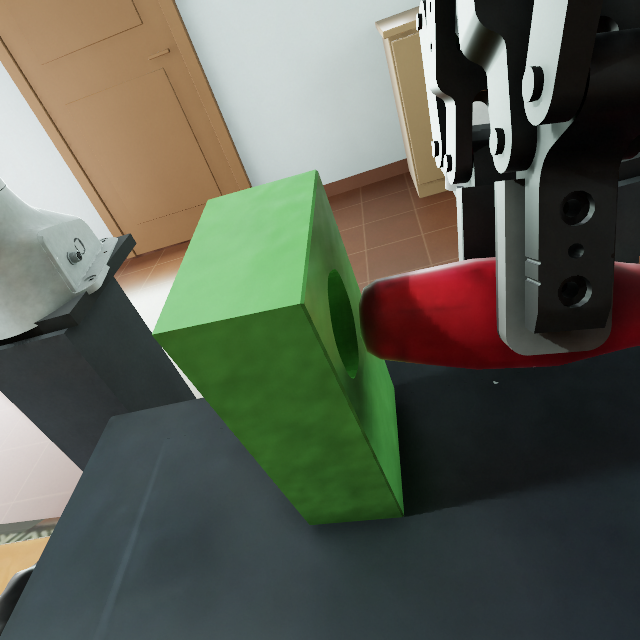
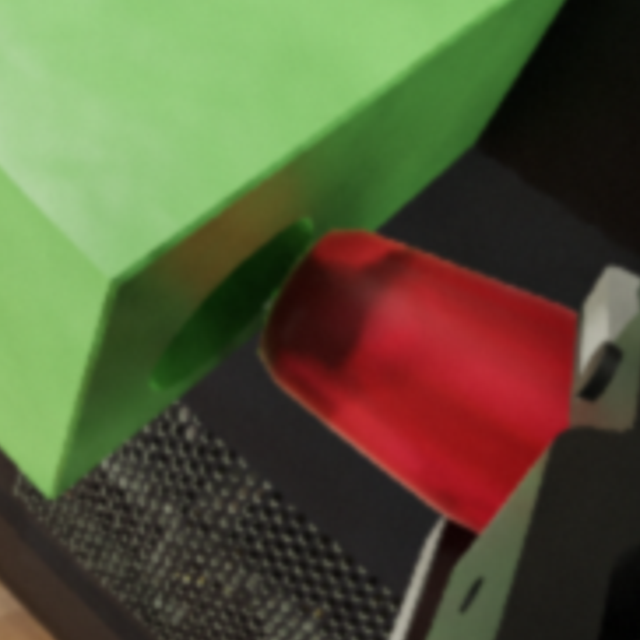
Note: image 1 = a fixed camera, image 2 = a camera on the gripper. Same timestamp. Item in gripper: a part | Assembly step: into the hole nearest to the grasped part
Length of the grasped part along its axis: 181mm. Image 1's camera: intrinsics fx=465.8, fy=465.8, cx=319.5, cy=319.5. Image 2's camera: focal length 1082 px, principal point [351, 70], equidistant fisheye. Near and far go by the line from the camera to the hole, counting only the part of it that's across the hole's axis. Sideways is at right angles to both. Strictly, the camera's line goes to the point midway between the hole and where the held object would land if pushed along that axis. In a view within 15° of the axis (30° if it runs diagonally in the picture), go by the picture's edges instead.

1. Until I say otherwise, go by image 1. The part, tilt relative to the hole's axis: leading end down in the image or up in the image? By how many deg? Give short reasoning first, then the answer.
Leading end at [359, 320]
50 mm back along its center line: [553, 309]
If it were straight, that would be at [562, 281]
The difference has a component of 26.8 px down in the image
At about 4.03 px/mm, that's 26.8 / 4.03 = 6.7 mm
Its tail end leans asin(6.7 / 50) = 8° that way, so its leading end points up in the image
Answer: up, 8°
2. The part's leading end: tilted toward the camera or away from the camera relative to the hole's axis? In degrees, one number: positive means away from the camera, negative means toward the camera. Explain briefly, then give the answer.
If it were straight, the part would be seen about 80° from end-on
It's seen about 91° from end-on
Its tail end leans 91 - 80 = 11° away from the camera, so its leading end points toward the camera
Answer: -11
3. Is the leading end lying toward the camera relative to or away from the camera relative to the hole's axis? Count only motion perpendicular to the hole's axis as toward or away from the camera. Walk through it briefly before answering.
Image 1: leading end at [359, 320], hole at [344, 323]
Image 2: leading end at [284, 285], hole at [234, 307]
Let g be the gap along the axis, d the offset away from image 1's camera, and s the offset downward in image 1
s ≈ 0.0 mm
In image 1 it looks 4.1 mm out along the axis: 0.98 g + 0.2 d = 4.1
In image 2 it looks -6.0 mm across the axis (down is positive): -0.97 d - 0.23 s = -6.0
Solving: g = 2.9 mm, d = 6.2 mm
Answer: away
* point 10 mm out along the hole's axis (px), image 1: [383, 315]
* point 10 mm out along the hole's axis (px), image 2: [294, 363]
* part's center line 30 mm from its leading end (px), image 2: [503, 411]
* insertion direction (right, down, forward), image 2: [-0.74, -0.62, 0.27]
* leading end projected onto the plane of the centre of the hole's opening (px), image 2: [266, 269]
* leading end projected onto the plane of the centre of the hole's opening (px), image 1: [349, 322]
